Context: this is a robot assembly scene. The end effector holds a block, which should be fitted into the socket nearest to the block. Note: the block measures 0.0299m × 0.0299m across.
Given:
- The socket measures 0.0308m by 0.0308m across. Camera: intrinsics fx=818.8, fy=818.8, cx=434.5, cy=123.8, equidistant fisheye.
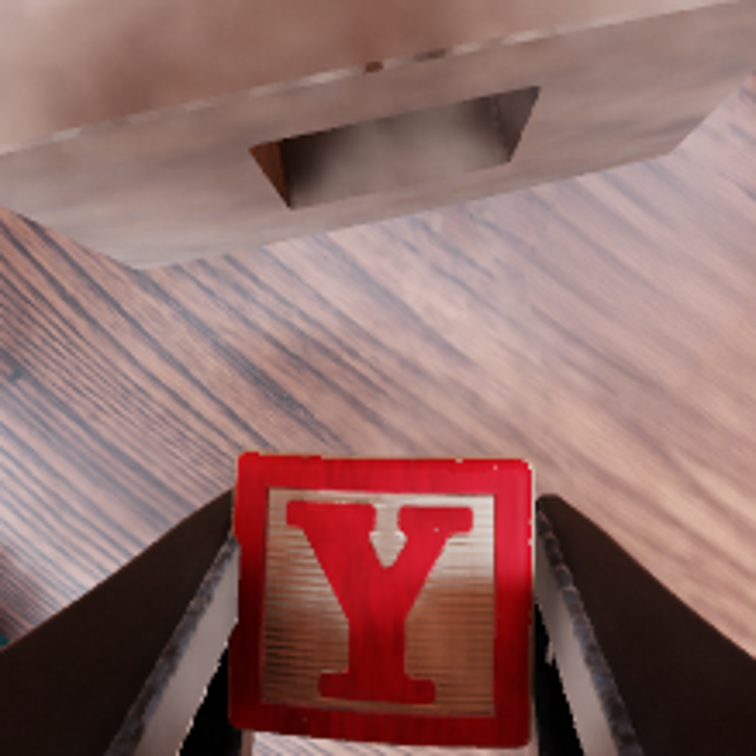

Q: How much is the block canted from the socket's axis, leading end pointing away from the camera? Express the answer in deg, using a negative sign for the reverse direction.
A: +8
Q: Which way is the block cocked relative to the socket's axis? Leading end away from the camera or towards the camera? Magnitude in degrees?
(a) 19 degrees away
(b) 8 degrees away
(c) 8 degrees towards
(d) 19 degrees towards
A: b
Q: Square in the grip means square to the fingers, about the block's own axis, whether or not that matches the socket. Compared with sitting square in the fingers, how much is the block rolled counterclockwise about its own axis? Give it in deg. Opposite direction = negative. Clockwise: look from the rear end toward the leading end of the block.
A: +7
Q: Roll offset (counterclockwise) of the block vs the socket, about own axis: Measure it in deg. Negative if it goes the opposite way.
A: +6
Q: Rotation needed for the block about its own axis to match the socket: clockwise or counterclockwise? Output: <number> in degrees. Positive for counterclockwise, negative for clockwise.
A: -6
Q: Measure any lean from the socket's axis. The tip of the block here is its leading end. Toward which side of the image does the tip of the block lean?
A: Right
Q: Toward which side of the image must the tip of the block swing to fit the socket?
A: Left
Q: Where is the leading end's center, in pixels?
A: (400, 461)
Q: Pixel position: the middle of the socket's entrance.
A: (398, 156)
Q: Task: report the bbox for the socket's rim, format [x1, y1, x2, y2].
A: [246, 83, 543, 211]
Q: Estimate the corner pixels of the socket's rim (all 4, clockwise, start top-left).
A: (246, 146), (543, 83), (509, 163), (290, 211)
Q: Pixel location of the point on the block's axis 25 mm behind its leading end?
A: (396, 672)
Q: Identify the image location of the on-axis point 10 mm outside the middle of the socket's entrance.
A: (417, 238)
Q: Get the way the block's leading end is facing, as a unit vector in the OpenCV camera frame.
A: [0.01, -0.90, 0.44]
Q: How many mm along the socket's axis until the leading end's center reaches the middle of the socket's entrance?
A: 34.7 mm
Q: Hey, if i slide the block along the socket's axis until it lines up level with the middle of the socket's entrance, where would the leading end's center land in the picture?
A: (337, 175)
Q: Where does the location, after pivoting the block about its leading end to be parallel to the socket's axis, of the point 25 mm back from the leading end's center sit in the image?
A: (449, 659)
